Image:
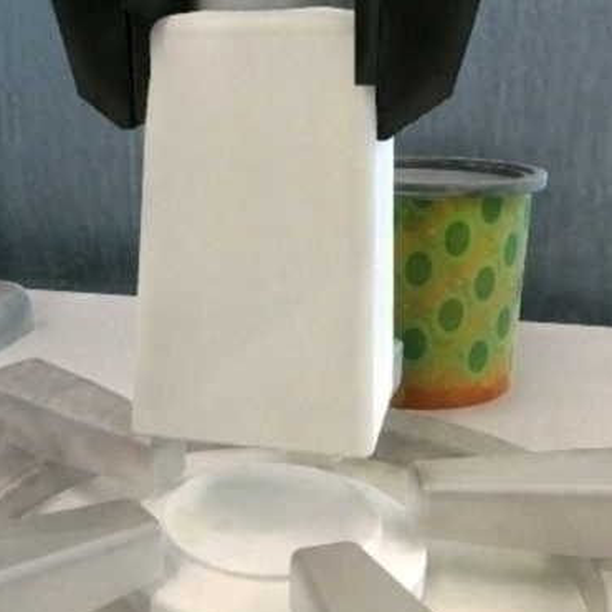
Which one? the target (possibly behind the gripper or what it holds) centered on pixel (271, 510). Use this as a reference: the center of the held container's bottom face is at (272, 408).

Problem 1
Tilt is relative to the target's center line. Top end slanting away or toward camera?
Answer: away
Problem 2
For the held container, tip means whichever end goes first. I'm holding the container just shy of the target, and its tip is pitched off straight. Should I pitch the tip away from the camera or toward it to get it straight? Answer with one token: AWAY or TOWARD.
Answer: AWAY
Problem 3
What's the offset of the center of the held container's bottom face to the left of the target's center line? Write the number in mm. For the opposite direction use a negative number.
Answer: 0.1
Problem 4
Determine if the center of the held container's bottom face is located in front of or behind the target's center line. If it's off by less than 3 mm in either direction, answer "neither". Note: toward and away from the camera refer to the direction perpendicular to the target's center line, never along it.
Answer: neither
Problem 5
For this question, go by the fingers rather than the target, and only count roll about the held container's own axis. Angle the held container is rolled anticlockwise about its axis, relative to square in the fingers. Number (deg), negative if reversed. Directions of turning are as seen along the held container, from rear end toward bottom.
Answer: 1
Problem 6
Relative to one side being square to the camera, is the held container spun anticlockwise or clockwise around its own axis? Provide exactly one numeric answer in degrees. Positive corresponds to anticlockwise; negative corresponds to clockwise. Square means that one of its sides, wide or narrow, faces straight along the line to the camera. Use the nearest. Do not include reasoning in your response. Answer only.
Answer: -12
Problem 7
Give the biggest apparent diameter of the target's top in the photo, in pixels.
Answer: 220
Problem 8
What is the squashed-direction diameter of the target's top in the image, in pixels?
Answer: 111
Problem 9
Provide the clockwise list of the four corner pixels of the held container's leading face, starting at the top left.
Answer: (126, 435), (199, 369), (393, 386), (371, 462)
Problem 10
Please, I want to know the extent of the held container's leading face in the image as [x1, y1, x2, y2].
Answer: [126, 369, 393, 462]
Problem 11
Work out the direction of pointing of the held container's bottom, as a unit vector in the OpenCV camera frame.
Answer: [-0.01, 0.97, 0.24]
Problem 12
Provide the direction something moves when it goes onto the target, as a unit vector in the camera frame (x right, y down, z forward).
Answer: [0.00, 0.95, 0.30]
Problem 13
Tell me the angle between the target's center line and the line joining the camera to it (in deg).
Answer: 61
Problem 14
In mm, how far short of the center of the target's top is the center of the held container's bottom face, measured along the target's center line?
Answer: 18.2 mm
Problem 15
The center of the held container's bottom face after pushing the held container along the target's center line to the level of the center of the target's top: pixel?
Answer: (270, 512)
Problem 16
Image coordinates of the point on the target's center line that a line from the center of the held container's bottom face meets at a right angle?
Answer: (272, 407)
